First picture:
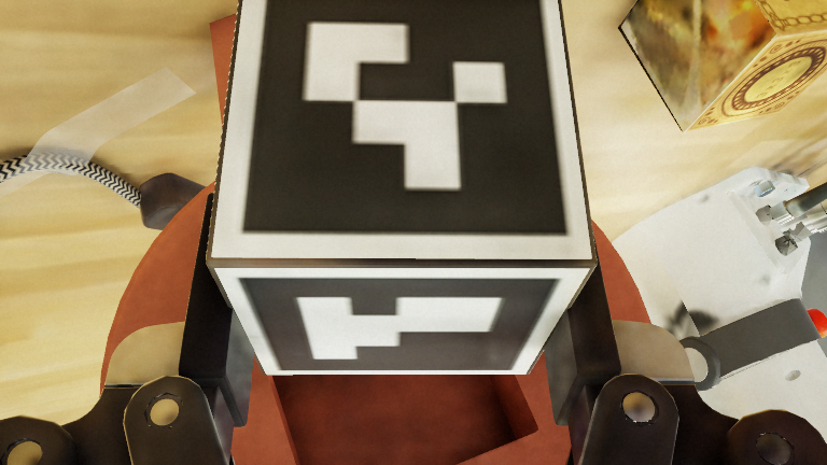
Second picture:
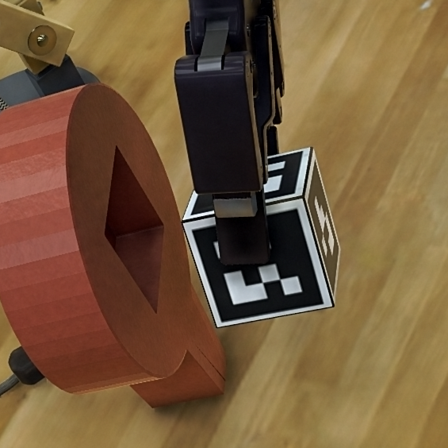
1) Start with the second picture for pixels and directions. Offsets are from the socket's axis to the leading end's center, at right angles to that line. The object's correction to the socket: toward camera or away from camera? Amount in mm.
Toward camera, 6 mm.
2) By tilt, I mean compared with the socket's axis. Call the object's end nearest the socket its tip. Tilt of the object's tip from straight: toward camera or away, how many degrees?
Toward, 2°
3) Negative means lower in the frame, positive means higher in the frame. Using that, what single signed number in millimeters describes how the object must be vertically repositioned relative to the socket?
+16 mm
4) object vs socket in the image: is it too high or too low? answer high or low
low
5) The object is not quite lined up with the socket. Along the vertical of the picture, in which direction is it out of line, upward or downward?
Downward
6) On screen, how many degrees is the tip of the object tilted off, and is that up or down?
2°, up
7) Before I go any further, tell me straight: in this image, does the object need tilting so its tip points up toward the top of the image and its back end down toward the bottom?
No
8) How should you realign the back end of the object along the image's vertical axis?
Tilt it up
